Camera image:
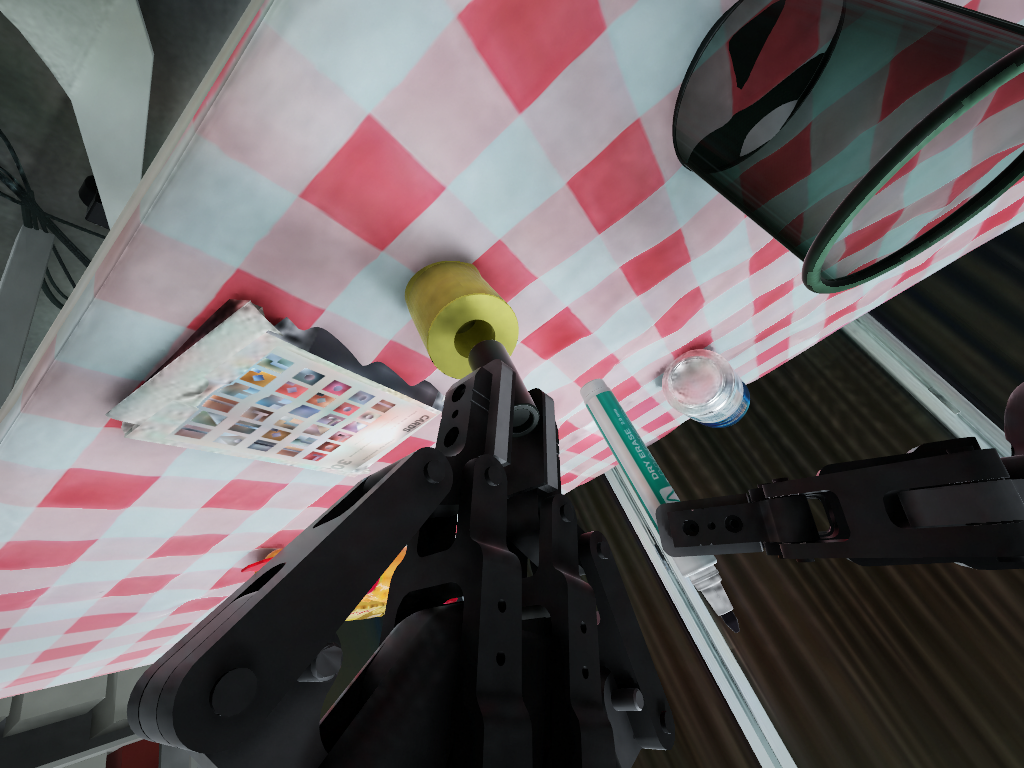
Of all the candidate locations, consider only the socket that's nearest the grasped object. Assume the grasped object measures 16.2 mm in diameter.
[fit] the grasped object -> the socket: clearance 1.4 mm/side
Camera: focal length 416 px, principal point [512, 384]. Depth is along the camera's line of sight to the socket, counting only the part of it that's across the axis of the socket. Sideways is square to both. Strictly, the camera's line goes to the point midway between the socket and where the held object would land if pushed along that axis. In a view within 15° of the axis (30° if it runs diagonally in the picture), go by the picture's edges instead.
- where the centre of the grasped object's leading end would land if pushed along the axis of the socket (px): [474, 338]
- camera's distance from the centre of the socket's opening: 18.5 cm
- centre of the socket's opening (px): [475, 339]
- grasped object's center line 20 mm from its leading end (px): [500, 383]
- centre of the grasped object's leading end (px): [487, 357]
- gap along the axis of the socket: 17.2 mm
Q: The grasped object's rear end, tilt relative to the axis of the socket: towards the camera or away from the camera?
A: towards
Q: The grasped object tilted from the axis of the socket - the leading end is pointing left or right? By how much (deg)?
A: right, 4°
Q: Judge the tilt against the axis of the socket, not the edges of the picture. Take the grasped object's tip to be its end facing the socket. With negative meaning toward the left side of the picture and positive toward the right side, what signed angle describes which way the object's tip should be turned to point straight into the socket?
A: -4°
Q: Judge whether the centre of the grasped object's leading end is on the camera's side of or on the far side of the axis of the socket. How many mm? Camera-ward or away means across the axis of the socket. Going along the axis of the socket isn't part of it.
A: camera's side, 0.4 mm
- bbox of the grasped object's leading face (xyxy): [467, 339, 506, 374]
